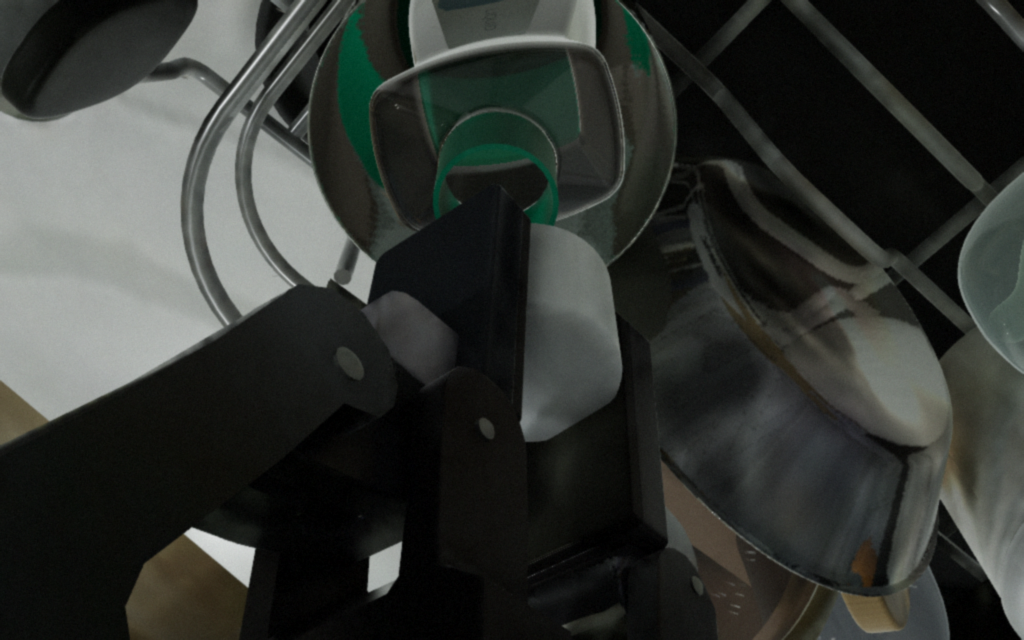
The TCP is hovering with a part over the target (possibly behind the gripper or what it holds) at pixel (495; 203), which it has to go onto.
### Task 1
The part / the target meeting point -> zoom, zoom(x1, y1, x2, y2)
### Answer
zoom(410, 80, 780, 450)
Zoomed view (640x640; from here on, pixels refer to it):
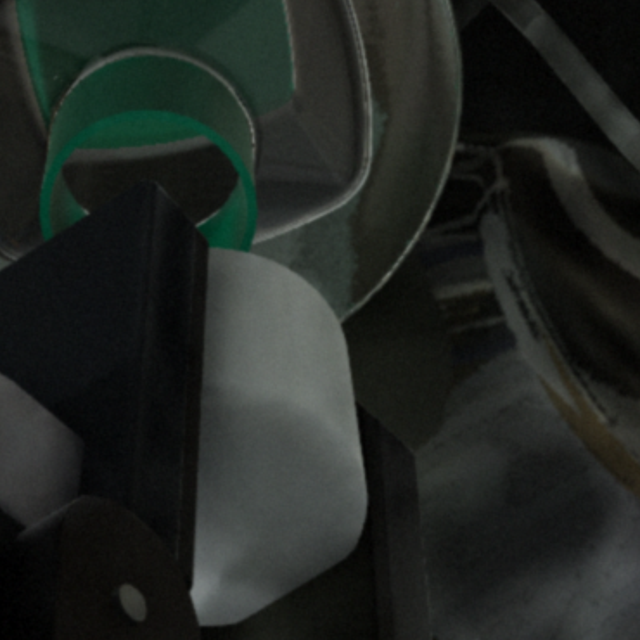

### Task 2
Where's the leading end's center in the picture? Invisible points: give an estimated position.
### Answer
(202, 369)

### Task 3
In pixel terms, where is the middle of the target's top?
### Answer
(148, 214)

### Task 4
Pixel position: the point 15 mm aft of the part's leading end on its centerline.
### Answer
(208, 489)

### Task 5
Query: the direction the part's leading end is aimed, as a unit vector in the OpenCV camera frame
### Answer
[-0.02, -0.61, 0.79]

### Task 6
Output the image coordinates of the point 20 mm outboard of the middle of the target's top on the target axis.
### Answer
(145, 308)

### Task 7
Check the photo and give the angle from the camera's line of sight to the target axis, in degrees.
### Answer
23 degrees

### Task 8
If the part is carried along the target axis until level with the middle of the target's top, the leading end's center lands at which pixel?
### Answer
(198, 231)

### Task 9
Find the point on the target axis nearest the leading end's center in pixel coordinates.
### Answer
(144, 349)

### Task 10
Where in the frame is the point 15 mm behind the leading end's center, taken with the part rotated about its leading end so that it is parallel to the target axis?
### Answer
(205, 464)

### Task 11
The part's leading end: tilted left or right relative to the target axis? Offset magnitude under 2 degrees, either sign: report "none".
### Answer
none

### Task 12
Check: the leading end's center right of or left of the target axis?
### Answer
right

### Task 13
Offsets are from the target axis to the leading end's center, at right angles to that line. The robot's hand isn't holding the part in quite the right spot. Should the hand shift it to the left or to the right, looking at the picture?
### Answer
It should shift it to the left.

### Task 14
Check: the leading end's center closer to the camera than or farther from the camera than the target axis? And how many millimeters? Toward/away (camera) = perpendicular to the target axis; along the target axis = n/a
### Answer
farther, 1.8 mm

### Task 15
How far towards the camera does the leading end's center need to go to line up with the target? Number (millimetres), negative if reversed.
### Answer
1.8

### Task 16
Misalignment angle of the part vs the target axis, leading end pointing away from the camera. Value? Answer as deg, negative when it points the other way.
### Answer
-8

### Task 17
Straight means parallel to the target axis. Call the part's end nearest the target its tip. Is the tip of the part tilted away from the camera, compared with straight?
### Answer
No

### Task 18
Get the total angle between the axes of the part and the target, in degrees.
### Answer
8 degrees
